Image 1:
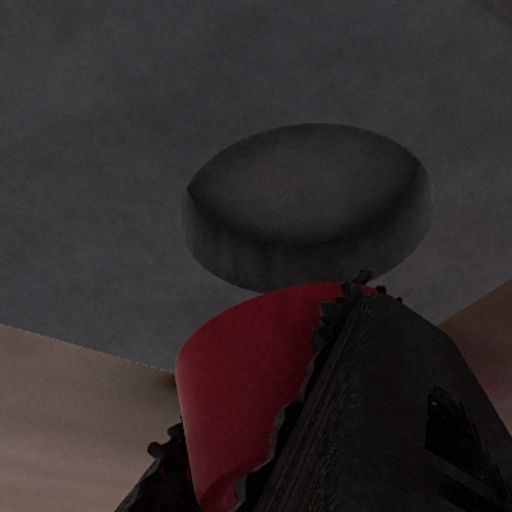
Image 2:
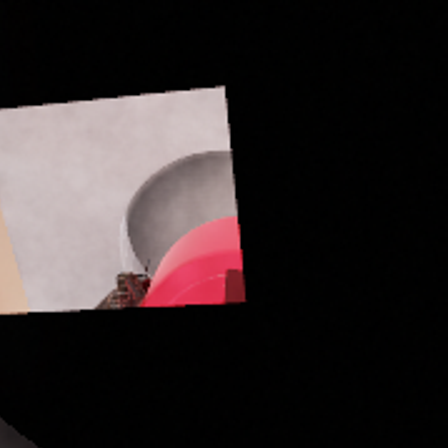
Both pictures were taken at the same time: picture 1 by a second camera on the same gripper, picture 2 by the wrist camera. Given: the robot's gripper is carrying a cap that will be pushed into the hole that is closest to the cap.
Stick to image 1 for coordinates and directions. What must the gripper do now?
Swing the cap's back end 9 degrees left and 4 degrees closer to the camera, pivoting on its leading end. Shift the cap 4 mm right. Then guide it straight in.
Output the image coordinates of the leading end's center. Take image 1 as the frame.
(292,348)
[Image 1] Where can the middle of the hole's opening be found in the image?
(308,222)
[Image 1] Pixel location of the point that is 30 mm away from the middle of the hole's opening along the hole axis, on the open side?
(327,403)
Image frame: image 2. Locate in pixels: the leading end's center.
(247,310)
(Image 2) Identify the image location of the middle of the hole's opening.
(221,247)
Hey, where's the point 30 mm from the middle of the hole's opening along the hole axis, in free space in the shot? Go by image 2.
(222,336)
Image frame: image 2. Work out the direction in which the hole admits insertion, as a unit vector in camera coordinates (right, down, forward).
[0.11, -0.33, 0.94]
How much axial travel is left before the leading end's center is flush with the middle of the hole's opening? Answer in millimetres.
20 mm
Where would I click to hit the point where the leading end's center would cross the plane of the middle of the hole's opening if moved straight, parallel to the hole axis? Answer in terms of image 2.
(244,252)
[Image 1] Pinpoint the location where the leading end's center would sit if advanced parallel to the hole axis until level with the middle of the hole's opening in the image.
(283,232)
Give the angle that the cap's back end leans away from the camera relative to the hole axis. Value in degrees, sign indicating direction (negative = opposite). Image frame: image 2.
-9
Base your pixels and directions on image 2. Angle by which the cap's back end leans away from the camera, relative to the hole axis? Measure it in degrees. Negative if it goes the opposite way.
-9
